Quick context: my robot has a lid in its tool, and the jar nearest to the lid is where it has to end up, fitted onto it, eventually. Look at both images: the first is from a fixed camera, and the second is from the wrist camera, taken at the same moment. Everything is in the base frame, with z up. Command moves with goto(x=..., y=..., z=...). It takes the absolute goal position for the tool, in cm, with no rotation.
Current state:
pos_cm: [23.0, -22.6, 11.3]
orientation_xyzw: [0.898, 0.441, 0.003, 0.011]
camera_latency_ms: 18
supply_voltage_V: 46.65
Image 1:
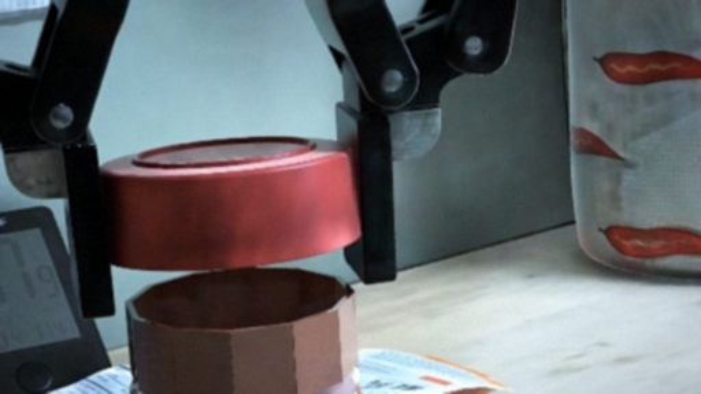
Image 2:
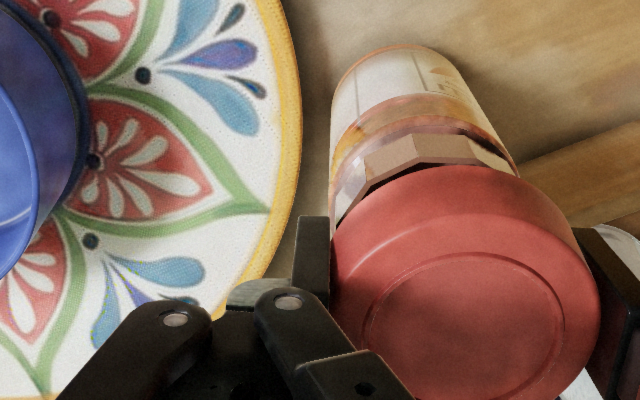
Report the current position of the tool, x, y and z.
[23.0, -22.6, 11.3]
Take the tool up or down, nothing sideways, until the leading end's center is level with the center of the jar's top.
goto(x=23.0, y=-22.6, z=10.1)
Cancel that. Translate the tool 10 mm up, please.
goto(x=23.0, y=-22.6, z=12.3)
